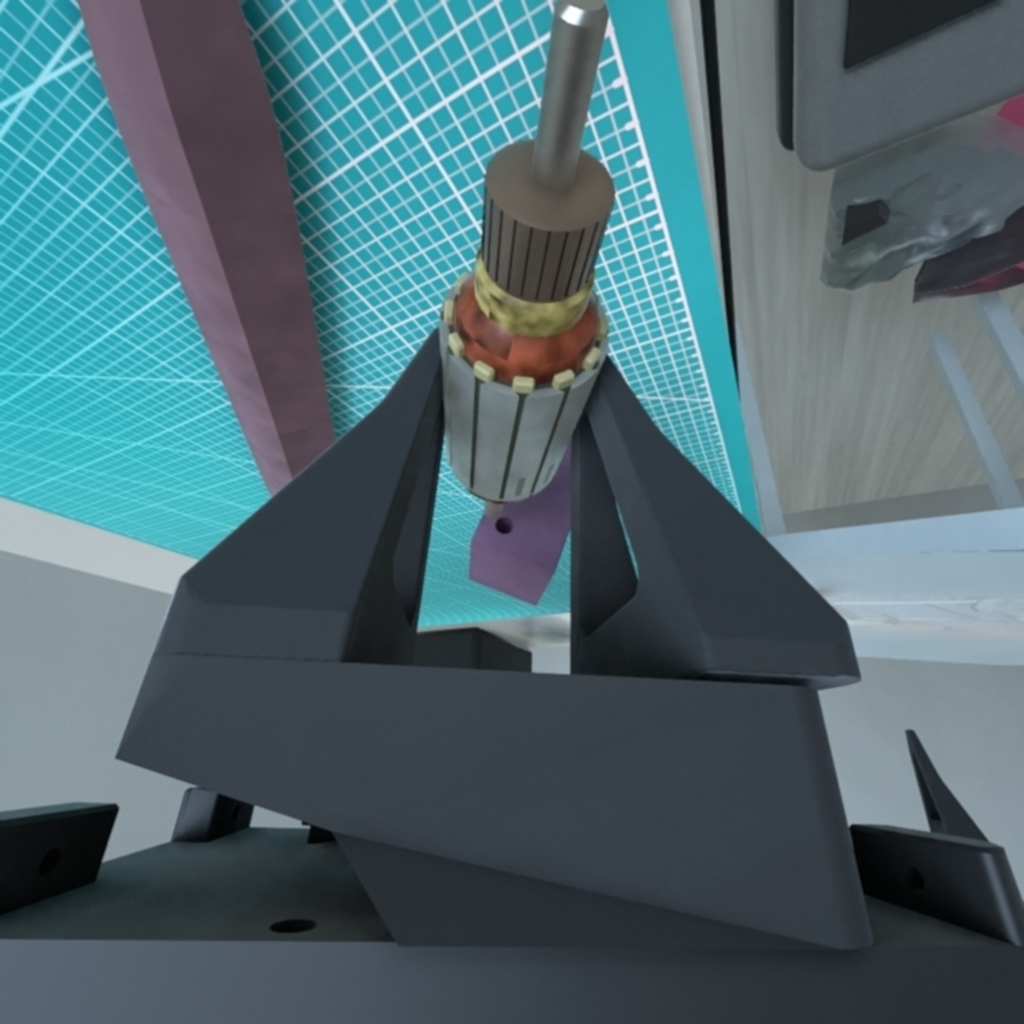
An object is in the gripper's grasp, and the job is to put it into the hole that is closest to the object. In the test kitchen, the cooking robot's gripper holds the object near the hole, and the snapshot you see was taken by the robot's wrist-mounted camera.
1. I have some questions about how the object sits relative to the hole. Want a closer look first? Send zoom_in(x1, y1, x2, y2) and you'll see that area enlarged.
zoom_in(440, 460, 540, 560)
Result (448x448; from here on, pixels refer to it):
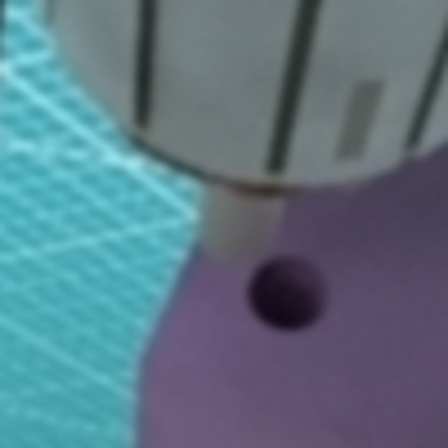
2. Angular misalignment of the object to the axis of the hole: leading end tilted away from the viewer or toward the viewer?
away
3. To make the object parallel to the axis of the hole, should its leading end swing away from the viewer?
no
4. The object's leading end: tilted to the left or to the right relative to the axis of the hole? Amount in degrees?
left, 0.9°
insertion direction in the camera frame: [-0.09, 0.42, 0.90]
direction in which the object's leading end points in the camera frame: [-0.10, 0.35, 0.93]
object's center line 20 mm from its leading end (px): (252, 133)
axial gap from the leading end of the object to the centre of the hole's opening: 12 mm
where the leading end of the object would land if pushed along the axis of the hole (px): (226, 287)
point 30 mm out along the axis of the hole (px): (320, 135)
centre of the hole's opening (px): (288, 293)
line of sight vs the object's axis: 21.1°
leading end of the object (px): (234, 230)
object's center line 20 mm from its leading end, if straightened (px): (250, 116)
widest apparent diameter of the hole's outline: 84 px
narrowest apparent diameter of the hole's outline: 76 px
